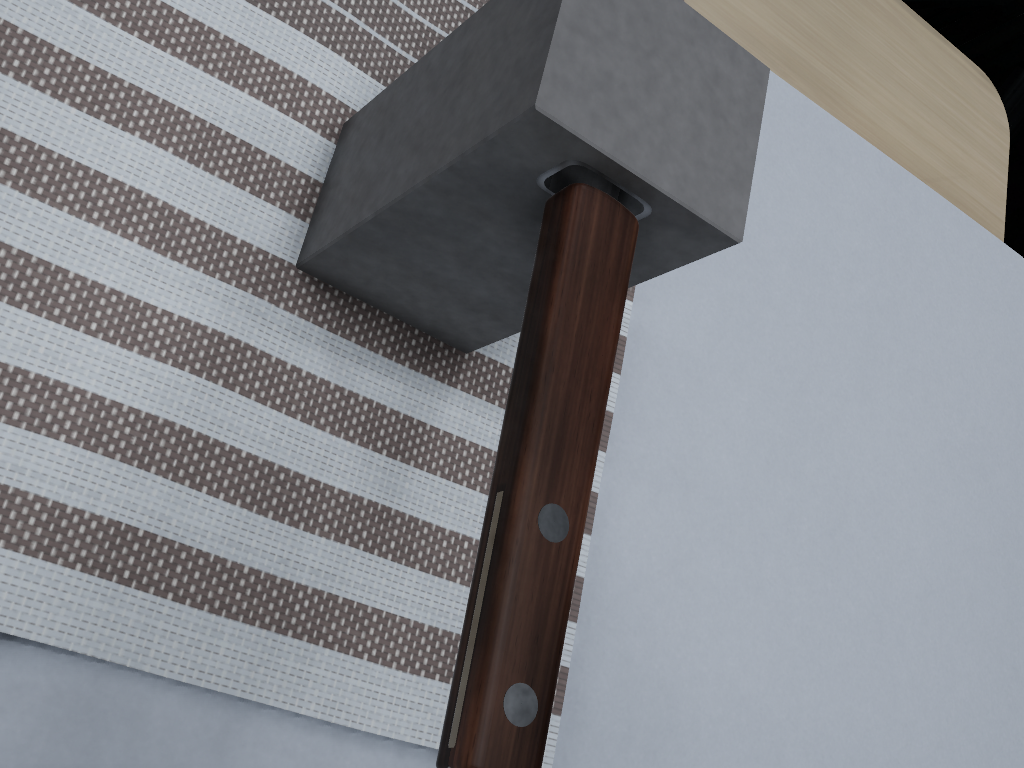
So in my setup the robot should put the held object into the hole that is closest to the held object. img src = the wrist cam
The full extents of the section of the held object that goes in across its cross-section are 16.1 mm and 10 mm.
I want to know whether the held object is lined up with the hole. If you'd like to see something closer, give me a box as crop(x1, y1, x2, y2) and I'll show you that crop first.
crop(350, 40, 810, 500)
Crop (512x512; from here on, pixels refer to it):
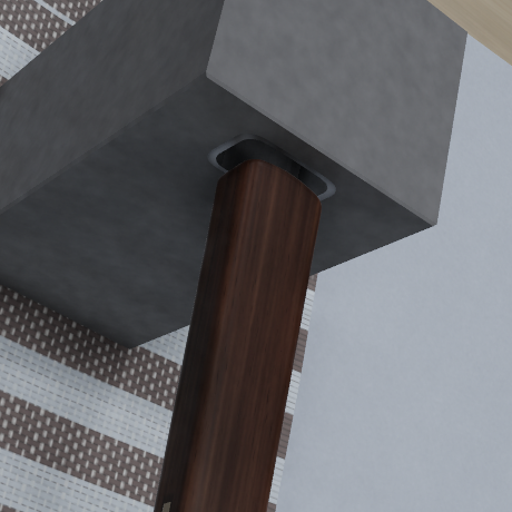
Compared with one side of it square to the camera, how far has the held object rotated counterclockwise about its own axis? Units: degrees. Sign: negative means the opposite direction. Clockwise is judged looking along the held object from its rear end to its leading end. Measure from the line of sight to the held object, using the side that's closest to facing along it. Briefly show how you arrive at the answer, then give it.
Across its leading end, its midline runs from [236, 159] to [306, 204]
Square to the camera, that would run from [226, 174] to [318, 191]
So it's rolled about 34° clockwise
Answer: -34
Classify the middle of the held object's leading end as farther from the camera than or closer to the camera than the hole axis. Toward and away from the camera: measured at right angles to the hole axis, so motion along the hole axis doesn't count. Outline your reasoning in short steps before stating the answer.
Leading end at [272, 182], hole at [272, 173]
Gap along the axis ≈ 3.3 mm
Pushed straight in, it lands at [276, 165]
Its miss has a component of 8.7 px closer to the camera
Scale that way ≈ 3.47 px/mm
Offset = 8.7 / 3.47 = 2.5 mm
Answer: Closer
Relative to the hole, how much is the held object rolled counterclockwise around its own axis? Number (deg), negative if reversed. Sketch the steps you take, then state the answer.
Across its leading end, its midline runs from [236, 159] to [306, 204]
Matched to the hole, that would run from [236, 159] to [306, 204]
So it's rolled about 0°
Answer: 0
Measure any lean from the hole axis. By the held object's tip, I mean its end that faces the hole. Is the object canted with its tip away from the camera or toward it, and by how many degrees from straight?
Tip away from the camera, 4°
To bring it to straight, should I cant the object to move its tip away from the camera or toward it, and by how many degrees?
Tip toward the camera, 4°
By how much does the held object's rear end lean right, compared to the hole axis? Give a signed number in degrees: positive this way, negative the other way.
2
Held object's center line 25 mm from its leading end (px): [246, 317]
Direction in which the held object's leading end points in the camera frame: [0.19, -0.88, 0.45]
